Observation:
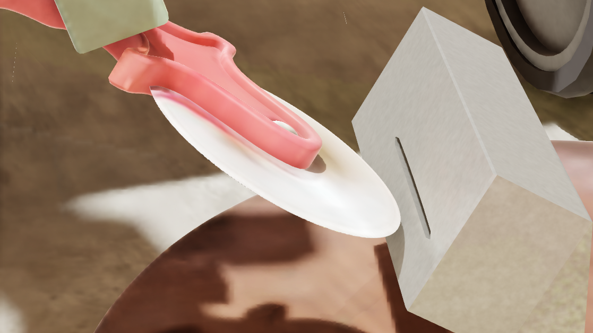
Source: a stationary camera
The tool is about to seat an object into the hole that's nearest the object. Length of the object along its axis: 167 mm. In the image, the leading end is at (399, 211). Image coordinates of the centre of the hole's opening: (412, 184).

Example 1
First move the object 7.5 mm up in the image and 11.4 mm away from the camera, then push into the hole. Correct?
Not yet. Swing the object's tail end 3° down in the image, pivoting on its leading end. Then make that move, and guide it straight in.
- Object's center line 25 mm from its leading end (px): (313, 165)
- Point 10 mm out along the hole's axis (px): (378, 168)
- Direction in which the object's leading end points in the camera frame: [0.84, 0.46, 0.28]
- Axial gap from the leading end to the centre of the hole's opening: 4.0 mm
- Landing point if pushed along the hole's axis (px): (412, 218)
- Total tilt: 3°
